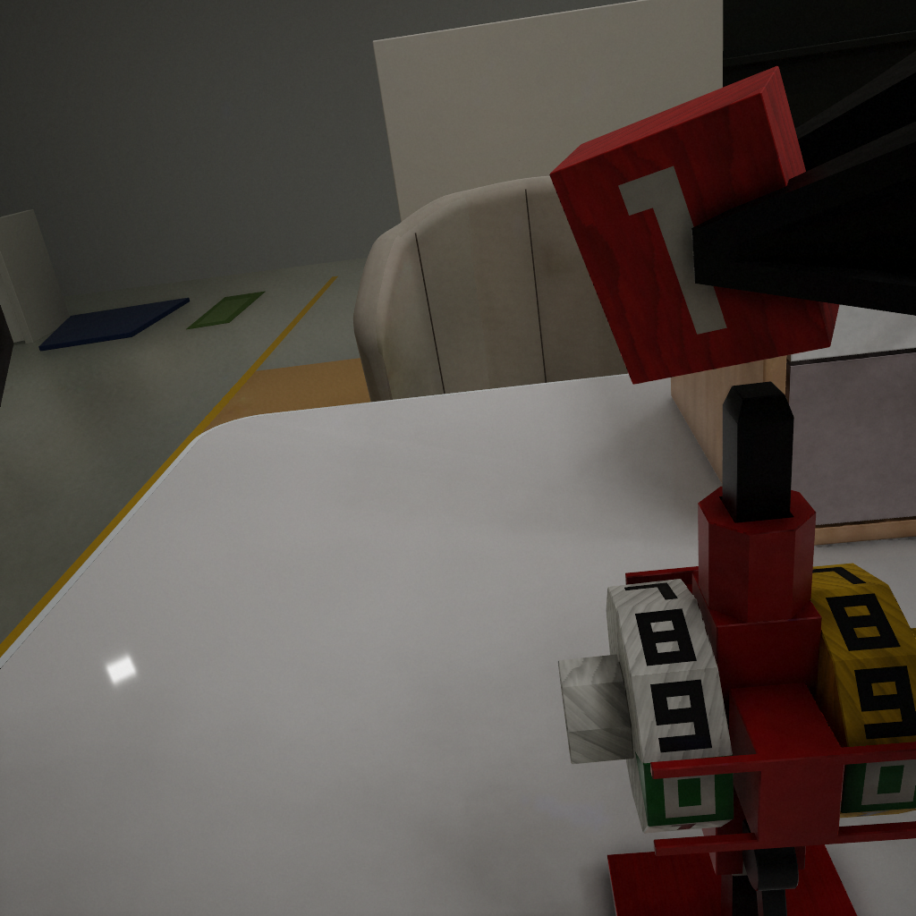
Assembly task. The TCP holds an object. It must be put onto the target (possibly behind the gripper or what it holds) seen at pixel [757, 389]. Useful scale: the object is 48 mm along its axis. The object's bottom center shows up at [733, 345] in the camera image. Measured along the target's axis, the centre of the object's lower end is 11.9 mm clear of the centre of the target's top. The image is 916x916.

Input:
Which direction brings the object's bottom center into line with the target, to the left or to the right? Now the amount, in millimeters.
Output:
right, 4.9 mm
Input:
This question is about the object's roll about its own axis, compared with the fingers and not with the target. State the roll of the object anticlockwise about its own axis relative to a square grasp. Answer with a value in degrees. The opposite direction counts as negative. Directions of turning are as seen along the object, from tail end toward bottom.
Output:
-17.3
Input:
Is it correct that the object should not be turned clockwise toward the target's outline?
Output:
Yes
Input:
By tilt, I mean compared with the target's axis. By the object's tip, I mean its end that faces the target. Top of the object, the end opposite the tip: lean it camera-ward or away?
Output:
Away
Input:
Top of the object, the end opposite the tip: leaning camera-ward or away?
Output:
Camera-ward
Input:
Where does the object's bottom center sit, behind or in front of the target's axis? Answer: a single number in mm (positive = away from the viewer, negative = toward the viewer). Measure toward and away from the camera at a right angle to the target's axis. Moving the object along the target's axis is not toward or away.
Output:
-5.2
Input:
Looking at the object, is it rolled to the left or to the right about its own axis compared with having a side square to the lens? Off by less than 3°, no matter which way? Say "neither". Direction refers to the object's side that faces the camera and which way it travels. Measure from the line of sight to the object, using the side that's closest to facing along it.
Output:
left
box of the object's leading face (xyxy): [632, 302, 840, 385]
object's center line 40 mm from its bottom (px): [673, 162]
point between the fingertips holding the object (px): [688, 230]
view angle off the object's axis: 65.7°
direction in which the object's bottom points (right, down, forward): [0.43, 0.81, 0.41]
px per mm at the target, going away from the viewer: 1.6
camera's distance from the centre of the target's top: 18.7 cm
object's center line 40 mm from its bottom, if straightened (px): [734, 142]
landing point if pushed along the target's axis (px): [732, 398]
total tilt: 17.8°
